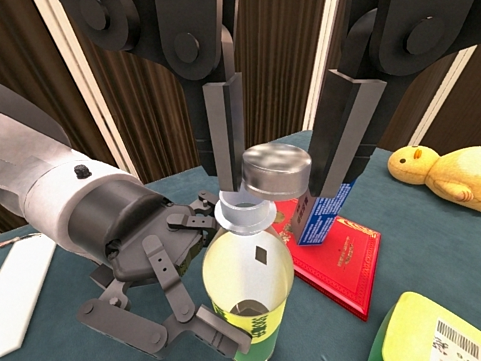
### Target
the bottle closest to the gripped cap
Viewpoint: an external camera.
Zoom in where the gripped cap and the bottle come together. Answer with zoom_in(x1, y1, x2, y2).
zoom_in(140, 70, 360, 290)
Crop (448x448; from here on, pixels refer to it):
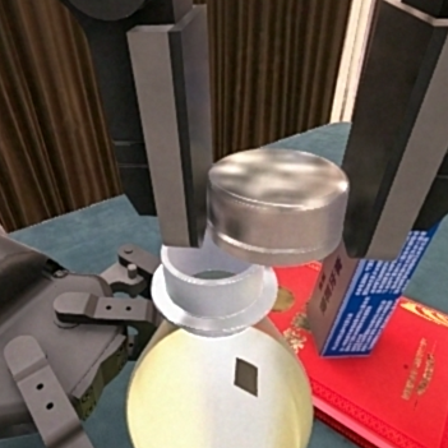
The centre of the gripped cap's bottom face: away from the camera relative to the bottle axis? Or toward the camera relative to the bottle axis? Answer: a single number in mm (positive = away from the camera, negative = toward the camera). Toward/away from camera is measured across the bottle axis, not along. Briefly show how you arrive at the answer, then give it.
Lower end at [271, 225], bottle at [212, 247]
Gap along the axis ≈ 8.7 mm
Pushed straight on, it lands at [269, 256]
Its miss has a component of 7.3 px toward the camera
Scale that way ≈ 2.72 px/mm
Offset = 7.3 / 2.72 = 2.7 mm
Answer: -2.7
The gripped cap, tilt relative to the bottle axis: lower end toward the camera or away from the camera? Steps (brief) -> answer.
If it were straight, the gripped cap would be seen about 55° from end-on
It's seen about 57° from end-on
Its top leans 57 - 55 = 2° away from the camera, so its lower end points toward the camera
Answer: toward
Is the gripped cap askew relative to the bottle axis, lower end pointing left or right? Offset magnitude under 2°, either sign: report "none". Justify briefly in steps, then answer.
Lower end at [271, 225]
10 mm back along its center line: [275, 182]
If it were straight, that would be at [275, 183]
The difference has a component of 0.0 px right
At about 5.14 px/mm, that's 0.0 / 5.14 = 0.0 mm
Its top leans asin(0.0 / 10) = 0° that way
Answer: none
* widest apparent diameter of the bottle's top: 105 px
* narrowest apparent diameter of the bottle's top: 66 px
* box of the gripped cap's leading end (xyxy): [206, 194, 341, 267]
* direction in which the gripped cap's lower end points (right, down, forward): [0.03, 0.84, 0.54]
